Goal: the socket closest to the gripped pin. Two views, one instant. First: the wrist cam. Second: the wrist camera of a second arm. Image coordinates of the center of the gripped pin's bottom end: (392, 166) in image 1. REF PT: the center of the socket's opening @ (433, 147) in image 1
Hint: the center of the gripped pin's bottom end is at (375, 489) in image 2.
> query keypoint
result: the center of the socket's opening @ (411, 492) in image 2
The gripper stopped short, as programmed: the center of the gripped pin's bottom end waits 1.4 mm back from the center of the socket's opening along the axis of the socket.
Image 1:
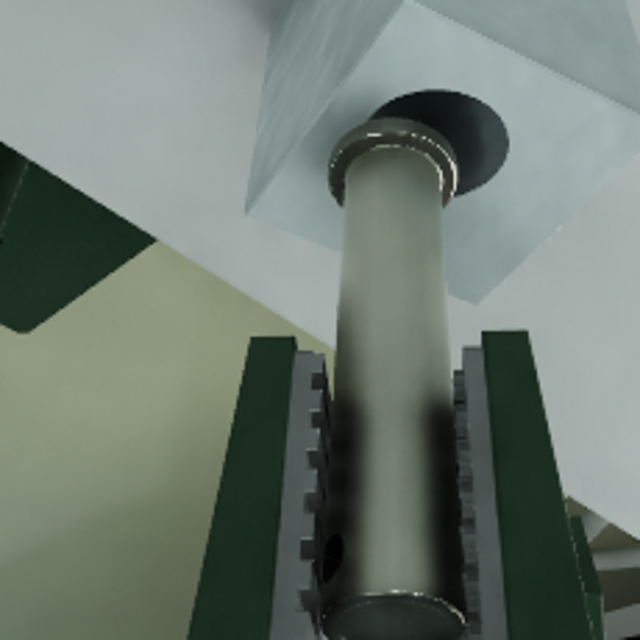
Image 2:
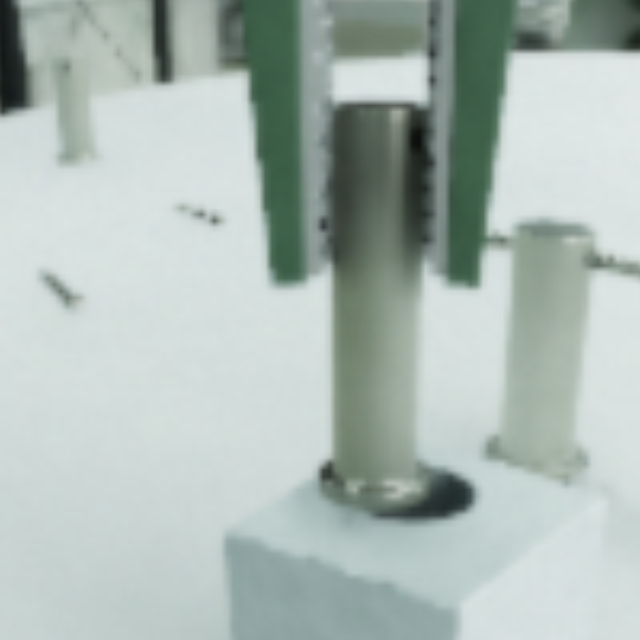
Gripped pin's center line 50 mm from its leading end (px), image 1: (392, 487)
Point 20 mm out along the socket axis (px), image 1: (439, 255)
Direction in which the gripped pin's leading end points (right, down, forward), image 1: [0.03, -0.61, 0.79]
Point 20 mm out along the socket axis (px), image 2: (414, 383)
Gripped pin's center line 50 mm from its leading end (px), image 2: (377, 193)
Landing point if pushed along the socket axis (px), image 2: (374, 497)
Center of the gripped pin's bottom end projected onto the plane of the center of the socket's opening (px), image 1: (392, 159)
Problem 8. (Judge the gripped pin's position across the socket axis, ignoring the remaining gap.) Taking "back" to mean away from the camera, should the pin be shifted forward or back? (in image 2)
back
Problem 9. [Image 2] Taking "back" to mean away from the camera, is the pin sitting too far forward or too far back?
too far forward
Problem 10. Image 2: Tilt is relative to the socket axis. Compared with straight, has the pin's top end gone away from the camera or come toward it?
Away
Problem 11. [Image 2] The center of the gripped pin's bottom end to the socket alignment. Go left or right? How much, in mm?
Right, 5.9 mm
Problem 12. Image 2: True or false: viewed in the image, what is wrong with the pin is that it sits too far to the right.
False
